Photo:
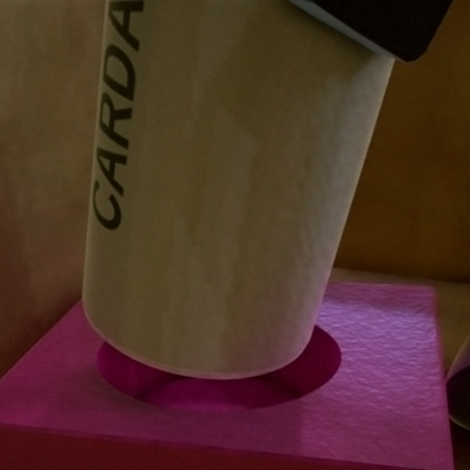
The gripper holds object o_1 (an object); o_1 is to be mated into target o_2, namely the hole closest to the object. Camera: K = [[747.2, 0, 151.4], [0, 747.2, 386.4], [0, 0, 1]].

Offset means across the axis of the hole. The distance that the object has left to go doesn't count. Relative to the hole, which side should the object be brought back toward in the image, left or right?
Right
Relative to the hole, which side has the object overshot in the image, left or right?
Left
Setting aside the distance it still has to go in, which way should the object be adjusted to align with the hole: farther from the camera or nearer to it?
Farther
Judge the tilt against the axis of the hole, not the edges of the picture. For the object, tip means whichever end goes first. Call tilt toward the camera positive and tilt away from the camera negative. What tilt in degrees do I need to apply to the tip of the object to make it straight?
+9°
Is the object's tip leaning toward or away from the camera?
It's leaning away from the camera.
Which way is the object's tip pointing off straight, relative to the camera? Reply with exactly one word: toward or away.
away
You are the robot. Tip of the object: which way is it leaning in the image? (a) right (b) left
b
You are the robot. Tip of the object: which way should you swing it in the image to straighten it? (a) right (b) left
a
